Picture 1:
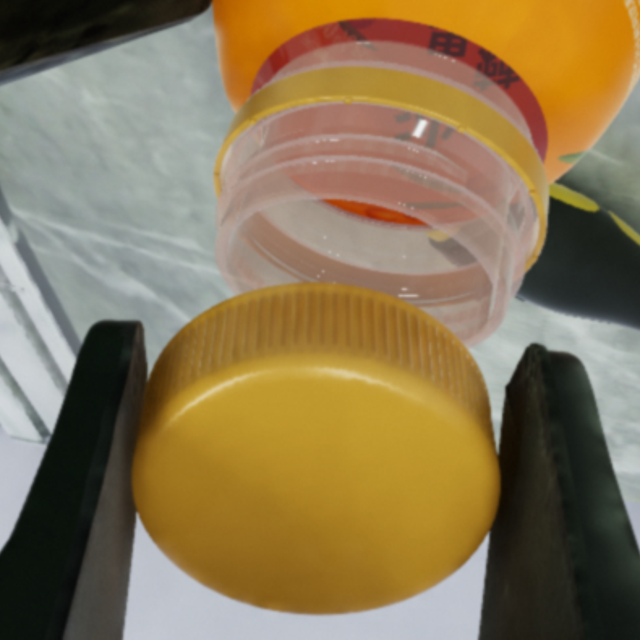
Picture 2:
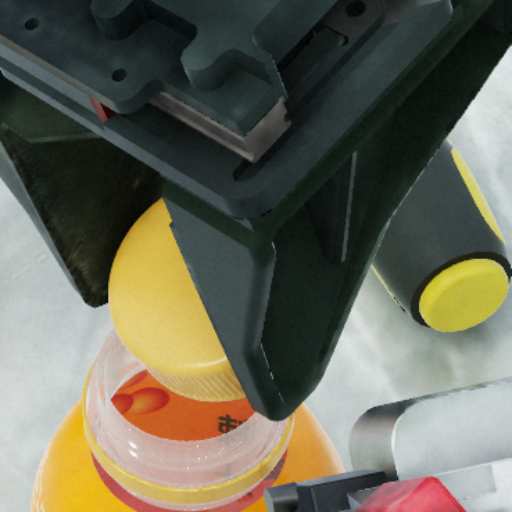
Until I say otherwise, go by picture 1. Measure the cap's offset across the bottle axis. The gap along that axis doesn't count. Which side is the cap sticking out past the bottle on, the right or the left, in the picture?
left
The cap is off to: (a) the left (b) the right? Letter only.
a
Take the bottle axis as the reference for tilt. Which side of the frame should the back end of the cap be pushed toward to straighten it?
Left
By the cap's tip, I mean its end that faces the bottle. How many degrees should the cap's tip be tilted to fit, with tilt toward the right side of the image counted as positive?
9°
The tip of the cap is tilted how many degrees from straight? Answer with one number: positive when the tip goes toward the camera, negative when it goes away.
-23°
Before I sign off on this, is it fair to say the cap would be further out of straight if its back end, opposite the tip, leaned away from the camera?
No
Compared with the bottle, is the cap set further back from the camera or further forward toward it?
Further back
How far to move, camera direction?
10.8 mm toward the camera.
